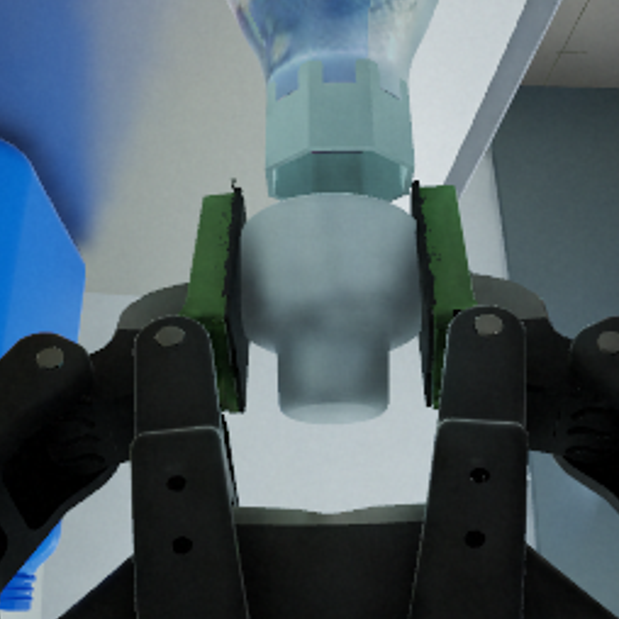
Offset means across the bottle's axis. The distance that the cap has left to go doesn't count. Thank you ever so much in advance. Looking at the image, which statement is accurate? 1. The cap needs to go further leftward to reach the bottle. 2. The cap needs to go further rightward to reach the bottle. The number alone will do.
2
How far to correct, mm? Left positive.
-2 mm
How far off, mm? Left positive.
2 mm
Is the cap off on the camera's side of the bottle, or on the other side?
the other side
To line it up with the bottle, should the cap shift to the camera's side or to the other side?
the camera's side
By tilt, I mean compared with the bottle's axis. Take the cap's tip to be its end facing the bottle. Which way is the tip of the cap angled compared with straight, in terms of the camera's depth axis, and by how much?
Away from the camera, 4°
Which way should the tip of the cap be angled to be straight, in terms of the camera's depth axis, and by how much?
Toward the camera, 4°
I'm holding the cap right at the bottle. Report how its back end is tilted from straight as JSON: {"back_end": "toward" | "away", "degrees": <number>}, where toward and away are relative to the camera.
{"back_end": "toward", "degrees": 4}
